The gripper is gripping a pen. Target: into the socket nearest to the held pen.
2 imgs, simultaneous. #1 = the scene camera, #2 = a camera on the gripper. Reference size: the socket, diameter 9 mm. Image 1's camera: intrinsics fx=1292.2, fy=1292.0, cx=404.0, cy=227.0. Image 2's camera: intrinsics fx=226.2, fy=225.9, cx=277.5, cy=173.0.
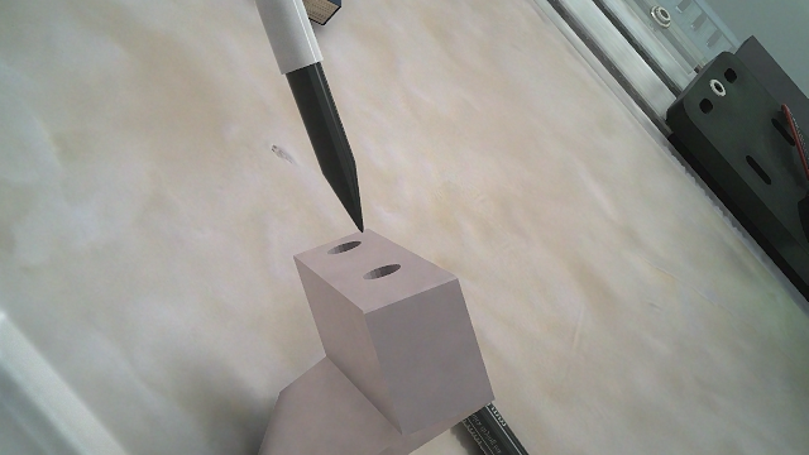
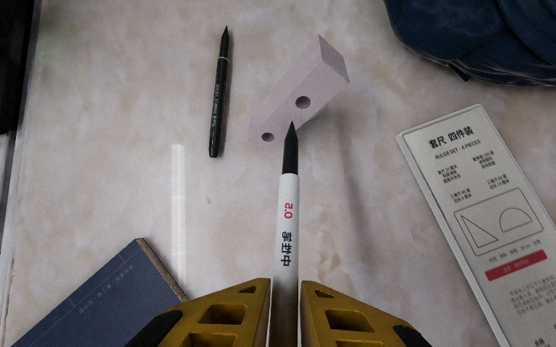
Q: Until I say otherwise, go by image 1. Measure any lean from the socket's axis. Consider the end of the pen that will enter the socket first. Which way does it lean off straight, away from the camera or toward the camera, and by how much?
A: Toward the camera, 4°

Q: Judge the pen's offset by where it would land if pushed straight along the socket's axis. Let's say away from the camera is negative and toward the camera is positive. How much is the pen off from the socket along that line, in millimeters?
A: -9.3 mm

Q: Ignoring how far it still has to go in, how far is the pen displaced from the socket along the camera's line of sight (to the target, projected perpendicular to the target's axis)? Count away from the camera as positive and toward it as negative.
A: +9.3 mm

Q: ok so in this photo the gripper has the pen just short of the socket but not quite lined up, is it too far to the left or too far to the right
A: too far to the left

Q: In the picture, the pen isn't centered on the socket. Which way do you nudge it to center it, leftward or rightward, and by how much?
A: Rightward, 1.4 mm

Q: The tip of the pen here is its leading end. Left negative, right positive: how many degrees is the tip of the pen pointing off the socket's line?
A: 2°

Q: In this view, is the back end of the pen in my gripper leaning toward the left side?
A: Yes
